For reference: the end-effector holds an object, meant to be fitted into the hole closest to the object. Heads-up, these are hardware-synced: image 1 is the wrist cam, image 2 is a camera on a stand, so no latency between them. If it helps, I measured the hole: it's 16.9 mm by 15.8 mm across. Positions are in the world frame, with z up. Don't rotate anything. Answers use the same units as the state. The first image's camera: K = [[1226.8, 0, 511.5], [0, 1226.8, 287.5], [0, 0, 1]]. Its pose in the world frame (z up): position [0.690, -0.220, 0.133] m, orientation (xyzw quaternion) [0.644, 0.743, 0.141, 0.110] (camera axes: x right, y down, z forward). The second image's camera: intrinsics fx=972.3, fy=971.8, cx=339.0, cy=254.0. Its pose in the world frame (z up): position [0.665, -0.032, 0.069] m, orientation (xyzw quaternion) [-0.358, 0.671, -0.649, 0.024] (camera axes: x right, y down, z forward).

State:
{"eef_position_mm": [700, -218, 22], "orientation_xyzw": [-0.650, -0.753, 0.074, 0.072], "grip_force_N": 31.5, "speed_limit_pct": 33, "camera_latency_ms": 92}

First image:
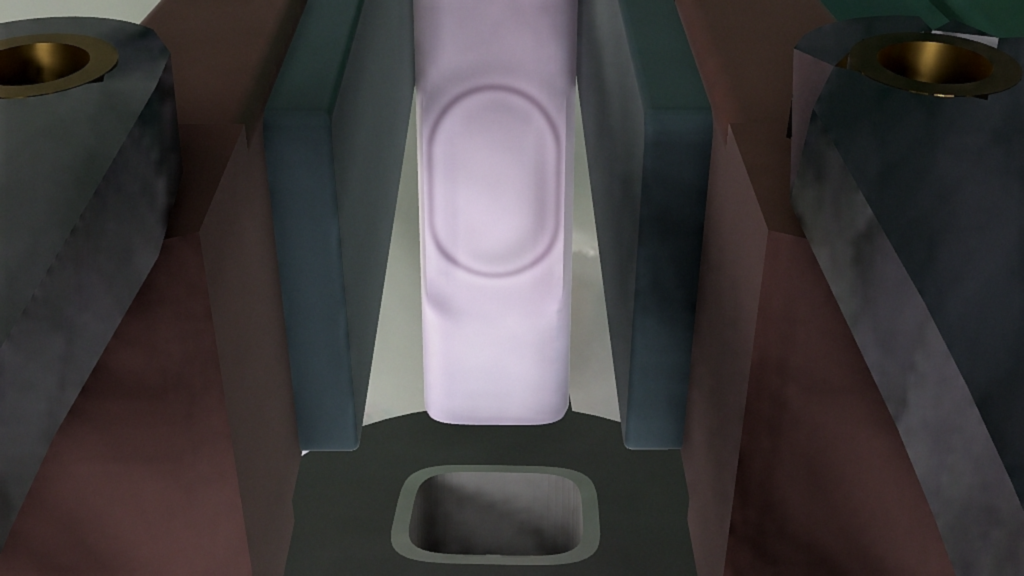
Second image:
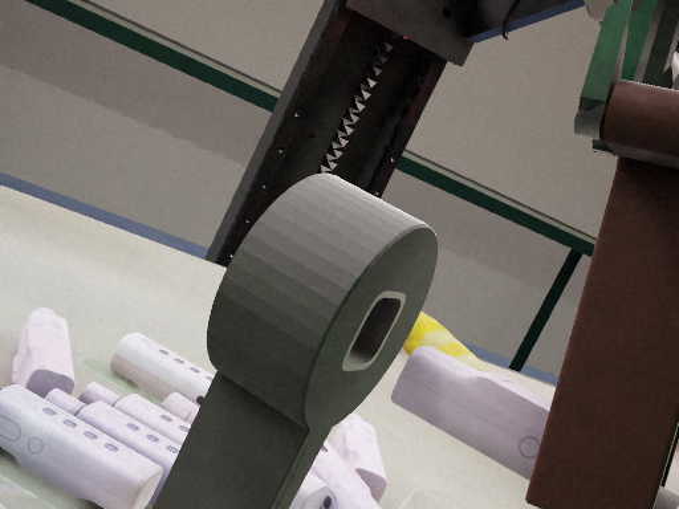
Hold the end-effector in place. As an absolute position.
[700, -218, 22]

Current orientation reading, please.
[-0.650, -0.753, 0.074, 0.072]
